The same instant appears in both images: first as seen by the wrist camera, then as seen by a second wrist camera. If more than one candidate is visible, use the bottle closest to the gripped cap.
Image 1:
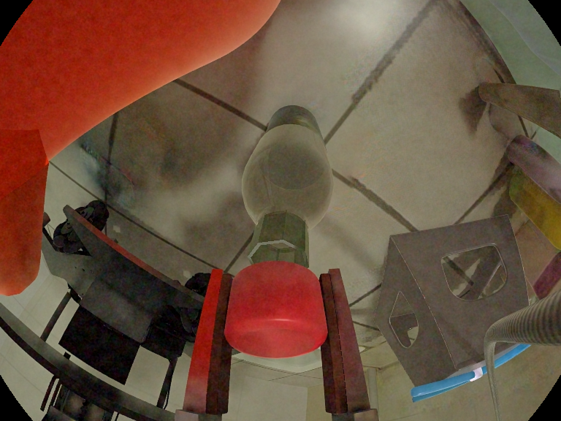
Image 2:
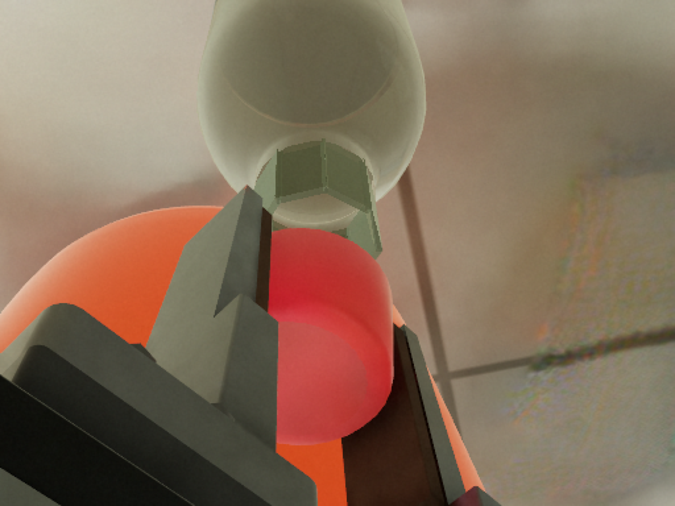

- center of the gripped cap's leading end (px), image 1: (275, 286)
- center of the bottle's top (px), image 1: (278, 262)
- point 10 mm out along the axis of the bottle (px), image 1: (275, 281)
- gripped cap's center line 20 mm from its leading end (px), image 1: (276, 336)
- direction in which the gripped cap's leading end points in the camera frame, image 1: [-0.02, -0.55, 0.84]
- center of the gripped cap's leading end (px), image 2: (305, 297)
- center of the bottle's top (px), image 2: (316, 244)
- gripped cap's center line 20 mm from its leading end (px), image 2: (294, 369)
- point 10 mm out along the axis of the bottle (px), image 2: (317, 274)
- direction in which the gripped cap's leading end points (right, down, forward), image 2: [0.05, -0.53, 0.85]
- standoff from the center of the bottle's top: 0.0146 m
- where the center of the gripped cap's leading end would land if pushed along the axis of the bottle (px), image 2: (305, 251)
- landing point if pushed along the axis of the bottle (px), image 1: (279, 257)
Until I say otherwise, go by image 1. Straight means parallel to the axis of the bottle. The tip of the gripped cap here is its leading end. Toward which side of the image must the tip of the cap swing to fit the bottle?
Right
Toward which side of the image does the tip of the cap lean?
Left
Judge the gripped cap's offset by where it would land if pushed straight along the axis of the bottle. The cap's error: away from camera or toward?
Toward the camera.
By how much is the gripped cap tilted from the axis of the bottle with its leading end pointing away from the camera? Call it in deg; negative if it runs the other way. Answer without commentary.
2
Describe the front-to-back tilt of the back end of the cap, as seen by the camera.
Leaning toward the camera
